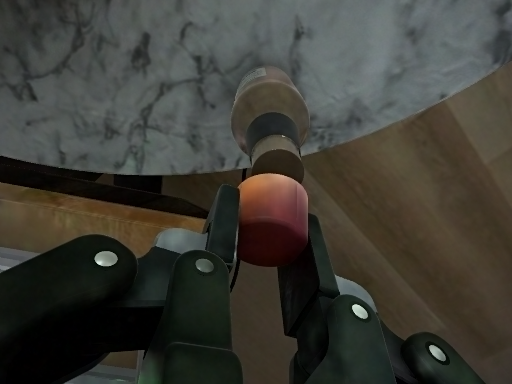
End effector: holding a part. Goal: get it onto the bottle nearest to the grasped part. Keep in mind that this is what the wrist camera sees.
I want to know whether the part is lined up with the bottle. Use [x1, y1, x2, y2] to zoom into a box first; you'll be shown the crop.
[200, 110, 340, 250]
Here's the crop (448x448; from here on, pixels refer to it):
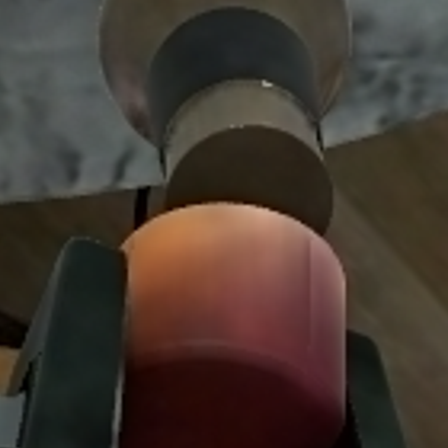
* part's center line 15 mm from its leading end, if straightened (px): (233, 361)
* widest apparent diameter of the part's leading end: 235 px
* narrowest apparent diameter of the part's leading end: 160 px
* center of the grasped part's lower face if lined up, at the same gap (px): (261, 288)

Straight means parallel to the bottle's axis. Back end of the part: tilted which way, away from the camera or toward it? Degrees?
Away from the camera, 19°

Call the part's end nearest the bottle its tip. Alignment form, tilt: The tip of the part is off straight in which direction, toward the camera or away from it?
The tip is off straight by 19° toward the camera.
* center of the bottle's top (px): (249, 205)

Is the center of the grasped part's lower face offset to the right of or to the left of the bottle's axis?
left

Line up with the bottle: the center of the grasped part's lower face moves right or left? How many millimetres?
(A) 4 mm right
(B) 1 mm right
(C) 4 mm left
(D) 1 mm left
A
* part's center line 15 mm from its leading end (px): (217, 401)
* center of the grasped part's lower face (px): (226, 288)

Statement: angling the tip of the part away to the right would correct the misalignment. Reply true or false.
false

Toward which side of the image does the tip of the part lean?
Right
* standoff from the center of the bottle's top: 22 mm
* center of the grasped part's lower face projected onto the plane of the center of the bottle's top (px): (219, 205)
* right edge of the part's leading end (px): (346, 285)
